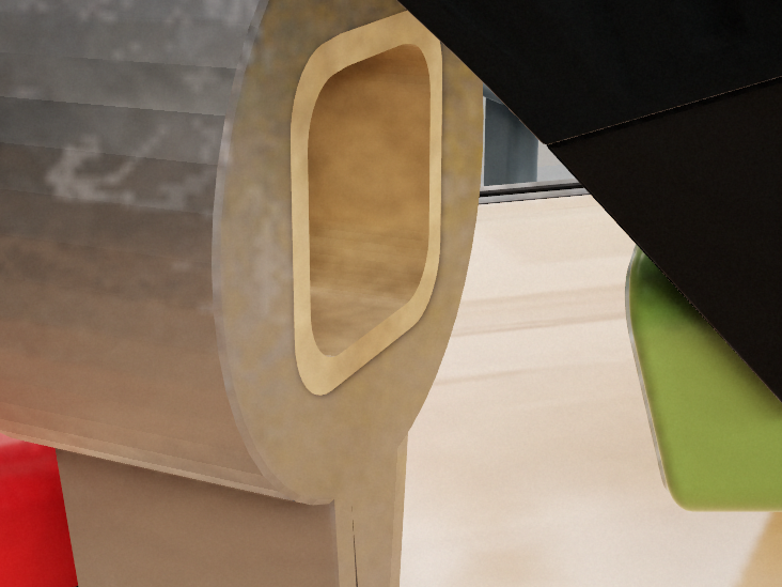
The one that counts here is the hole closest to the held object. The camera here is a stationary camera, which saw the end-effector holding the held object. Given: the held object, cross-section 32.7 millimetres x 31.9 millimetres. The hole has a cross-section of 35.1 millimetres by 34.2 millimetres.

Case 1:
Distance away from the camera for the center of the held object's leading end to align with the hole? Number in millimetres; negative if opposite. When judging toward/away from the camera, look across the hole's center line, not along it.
2

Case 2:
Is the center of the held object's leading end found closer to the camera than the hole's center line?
Yes

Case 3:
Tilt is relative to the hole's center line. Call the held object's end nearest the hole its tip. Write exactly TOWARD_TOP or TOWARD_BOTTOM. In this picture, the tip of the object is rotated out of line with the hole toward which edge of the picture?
TOWARD_BOTTOM

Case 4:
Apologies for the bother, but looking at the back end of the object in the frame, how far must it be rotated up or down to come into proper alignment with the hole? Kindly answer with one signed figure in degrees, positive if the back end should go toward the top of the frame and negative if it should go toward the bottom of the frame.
-12°

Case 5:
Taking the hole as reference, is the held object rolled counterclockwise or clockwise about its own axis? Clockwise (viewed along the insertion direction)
Counterclockwise

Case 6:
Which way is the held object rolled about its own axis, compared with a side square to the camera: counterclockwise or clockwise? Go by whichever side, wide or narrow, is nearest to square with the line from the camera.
Counterclockwise
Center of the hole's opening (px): (374, 196)
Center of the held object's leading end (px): (665, 329)
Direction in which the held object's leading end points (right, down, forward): [-0.88, 0.07, 0.47]
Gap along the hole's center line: 37 mm
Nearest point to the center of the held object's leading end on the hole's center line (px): (682, 231)
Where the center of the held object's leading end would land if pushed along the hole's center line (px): (356, 285)
